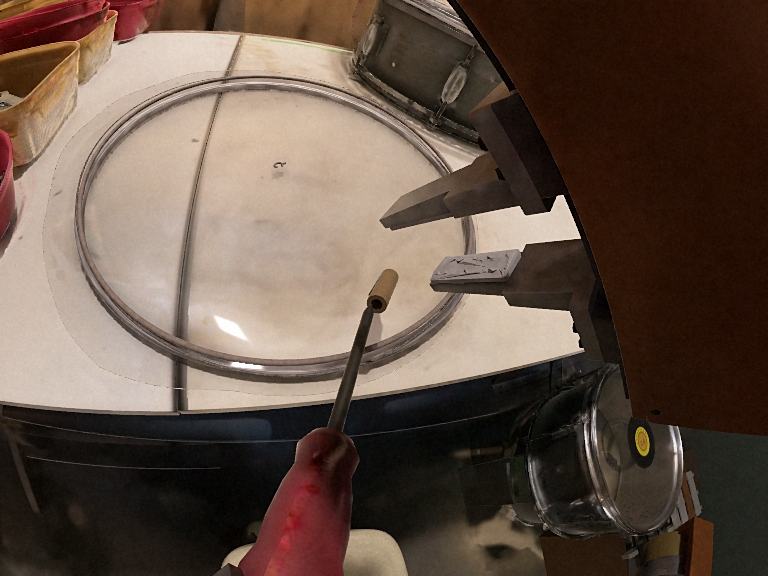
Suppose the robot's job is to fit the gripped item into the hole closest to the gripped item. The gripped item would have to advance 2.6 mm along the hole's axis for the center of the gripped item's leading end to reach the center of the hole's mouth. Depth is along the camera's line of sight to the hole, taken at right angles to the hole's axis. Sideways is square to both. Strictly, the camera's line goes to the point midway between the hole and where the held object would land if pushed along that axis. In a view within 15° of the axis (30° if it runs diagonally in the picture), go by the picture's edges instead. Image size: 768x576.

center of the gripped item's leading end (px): (370, 304)
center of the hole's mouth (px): (376, 304)
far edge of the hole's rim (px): (374, 308)
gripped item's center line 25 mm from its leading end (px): (363, 330)
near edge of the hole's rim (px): (378, 299)
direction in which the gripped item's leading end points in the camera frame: [0.12, -0.49, 0.87]
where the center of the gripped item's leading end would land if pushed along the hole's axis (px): (372, 302)
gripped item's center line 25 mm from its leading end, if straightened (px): (359, 327)
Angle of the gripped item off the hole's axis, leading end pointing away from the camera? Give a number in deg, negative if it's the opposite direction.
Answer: -1
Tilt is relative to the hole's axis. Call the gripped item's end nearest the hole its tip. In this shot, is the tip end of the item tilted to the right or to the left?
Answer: It's tilted to the left.
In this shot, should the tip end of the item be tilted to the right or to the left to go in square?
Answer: It should be tilted to the right.
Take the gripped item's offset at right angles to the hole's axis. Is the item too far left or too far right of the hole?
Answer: left
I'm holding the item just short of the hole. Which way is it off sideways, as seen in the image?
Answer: Left.
